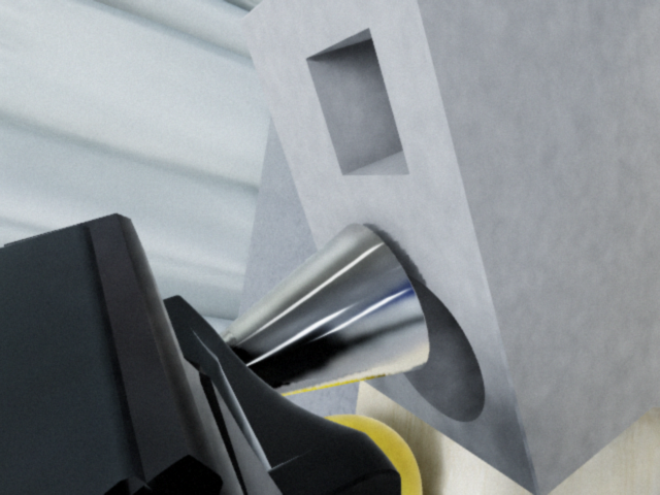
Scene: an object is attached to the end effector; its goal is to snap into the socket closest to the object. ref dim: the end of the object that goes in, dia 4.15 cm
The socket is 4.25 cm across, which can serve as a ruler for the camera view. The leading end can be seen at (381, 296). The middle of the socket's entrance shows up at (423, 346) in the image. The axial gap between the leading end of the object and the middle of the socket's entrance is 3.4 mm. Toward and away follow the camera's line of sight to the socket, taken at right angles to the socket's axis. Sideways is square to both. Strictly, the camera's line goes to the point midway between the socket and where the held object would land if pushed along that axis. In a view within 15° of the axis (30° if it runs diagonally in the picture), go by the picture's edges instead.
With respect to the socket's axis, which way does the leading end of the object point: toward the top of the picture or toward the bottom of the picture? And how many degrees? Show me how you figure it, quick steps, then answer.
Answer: Leading end at (381, 296)
30 mm back along its center line: (278, 346)
If it were straight, that would be at (281, 349)
The difference has a component of 4.9 px toward the top of the picture
At about 4.15 px/mm, that's 4.9 / 4.15 = 1.2 mm
Its tail end leans asin(1.2 / 30) = 2° that way, so its leading end points toward the bottom of the picture
So: Down, 2°
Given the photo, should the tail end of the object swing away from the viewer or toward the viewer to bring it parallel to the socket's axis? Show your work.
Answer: If it were straight, the object would be seen about 65° from end-on
It's seen about 69° from end-on
Its tail end leans 69 - 65 = 4° away from the viewer, so its leading end points toward the viewer
So: Toward
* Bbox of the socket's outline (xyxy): [374, 272, 484, 421]
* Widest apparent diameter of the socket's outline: 171 px
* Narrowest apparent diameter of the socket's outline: 73 px
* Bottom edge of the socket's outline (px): (467, 422)
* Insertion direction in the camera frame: [0.84, -0.39, 0.38]
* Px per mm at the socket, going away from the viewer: 1.7
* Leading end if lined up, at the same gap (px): (413, 352)
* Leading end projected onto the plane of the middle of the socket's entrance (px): (391, 291)
